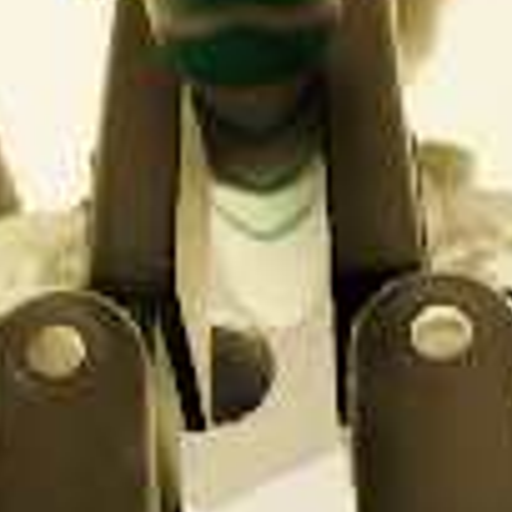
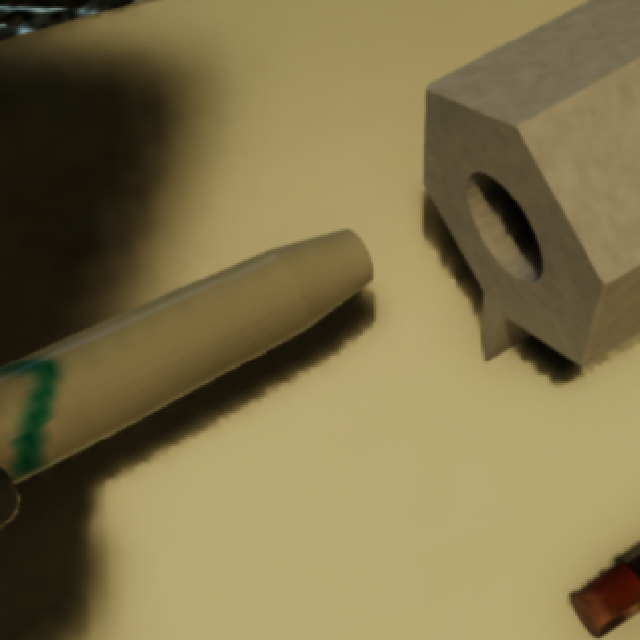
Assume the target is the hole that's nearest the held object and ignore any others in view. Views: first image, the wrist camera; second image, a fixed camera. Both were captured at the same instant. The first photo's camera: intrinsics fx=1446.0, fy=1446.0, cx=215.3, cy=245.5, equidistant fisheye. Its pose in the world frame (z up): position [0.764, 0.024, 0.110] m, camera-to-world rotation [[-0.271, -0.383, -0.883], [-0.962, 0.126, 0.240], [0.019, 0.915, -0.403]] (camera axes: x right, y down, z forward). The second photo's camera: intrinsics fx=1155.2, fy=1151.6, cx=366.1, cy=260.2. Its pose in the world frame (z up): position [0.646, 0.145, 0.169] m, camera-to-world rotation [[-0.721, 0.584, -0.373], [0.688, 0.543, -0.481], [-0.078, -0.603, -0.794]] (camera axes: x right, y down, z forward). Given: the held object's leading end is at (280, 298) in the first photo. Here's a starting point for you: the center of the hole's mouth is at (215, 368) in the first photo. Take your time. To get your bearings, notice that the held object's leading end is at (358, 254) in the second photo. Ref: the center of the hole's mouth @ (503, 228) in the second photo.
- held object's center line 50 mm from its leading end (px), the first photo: (263, 159)
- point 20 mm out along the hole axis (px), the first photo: (201, 321)
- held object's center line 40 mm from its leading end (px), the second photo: (101, 379)
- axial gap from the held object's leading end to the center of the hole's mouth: 18 mm
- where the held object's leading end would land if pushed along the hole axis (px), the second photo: (459, 198)
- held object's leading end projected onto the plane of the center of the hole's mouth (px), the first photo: (285, 342)
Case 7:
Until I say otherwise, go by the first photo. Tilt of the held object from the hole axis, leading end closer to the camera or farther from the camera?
farther
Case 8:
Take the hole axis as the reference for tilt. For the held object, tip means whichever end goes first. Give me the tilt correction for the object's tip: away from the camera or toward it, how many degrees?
Toward the camera, 5°
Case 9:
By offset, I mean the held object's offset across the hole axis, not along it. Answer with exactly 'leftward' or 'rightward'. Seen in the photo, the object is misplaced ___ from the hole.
rightward
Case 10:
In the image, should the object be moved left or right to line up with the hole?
Left
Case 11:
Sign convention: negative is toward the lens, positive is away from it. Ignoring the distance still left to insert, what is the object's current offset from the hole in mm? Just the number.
2
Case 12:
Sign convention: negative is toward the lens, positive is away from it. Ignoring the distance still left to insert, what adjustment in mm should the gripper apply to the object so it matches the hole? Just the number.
-2
